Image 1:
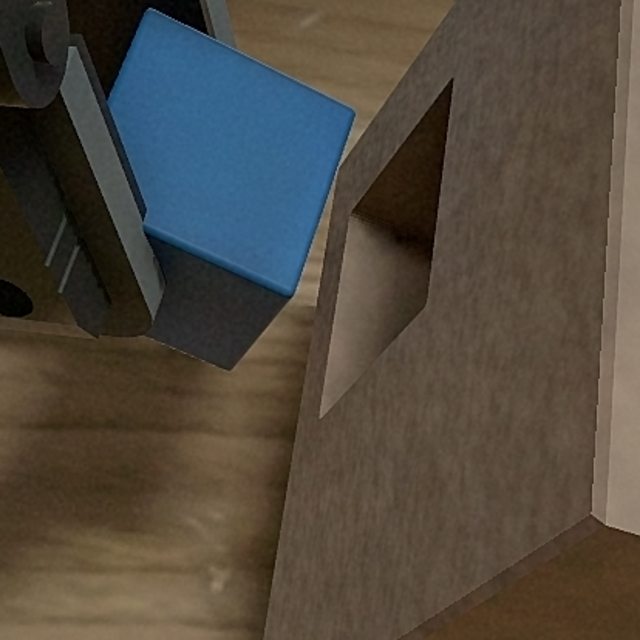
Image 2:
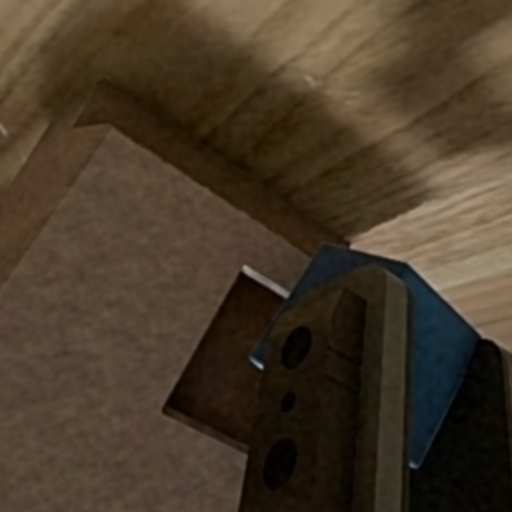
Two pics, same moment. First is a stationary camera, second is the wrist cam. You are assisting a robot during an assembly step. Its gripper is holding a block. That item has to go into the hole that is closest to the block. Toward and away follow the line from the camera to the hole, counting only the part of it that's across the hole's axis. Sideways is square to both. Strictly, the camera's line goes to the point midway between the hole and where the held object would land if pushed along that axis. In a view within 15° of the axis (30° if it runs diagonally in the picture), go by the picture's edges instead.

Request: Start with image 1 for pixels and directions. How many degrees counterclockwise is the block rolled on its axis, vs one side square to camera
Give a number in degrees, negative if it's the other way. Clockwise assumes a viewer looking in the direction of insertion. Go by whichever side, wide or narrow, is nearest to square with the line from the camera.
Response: 29.5

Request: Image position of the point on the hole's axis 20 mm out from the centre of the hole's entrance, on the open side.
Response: [212, 192]

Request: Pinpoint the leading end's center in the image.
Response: [292, 246]

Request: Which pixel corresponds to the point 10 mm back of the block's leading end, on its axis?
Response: [212, 210]

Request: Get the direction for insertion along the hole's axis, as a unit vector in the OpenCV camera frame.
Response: [0.89, 0.27, 0.37]

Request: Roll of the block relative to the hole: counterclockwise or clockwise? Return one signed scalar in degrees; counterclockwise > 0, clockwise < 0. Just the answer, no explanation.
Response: -6.4

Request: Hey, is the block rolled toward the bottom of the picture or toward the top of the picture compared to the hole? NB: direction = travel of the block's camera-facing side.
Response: down

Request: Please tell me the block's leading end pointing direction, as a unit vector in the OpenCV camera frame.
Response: [0.88, 0.37, 0.30]

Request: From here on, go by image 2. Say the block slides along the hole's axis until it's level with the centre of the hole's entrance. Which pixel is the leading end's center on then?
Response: [310, 324]

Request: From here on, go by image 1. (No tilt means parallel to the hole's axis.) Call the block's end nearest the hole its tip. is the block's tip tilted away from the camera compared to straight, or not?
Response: no

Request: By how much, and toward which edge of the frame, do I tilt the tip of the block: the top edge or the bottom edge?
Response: 5.2° toward the top edge

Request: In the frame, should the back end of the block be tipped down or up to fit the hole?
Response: down

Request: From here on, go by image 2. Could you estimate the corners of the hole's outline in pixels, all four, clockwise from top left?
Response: [243, 264], [352, 330], [283, 472], [159, 412]

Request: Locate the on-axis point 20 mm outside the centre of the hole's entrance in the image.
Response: [311, 395]

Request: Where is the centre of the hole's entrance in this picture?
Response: [263, 368]

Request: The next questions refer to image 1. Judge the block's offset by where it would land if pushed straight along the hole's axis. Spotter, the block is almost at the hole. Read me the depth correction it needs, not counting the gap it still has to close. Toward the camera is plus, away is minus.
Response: +12.1 mm

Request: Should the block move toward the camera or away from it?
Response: toward

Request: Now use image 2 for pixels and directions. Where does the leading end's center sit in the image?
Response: [327, 331]

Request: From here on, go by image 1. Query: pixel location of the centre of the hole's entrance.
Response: [383, 254]

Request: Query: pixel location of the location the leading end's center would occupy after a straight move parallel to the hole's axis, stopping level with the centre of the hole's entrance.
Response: [350, 266]

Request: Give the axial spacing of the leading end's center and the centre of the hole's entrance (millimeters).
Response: 7.4
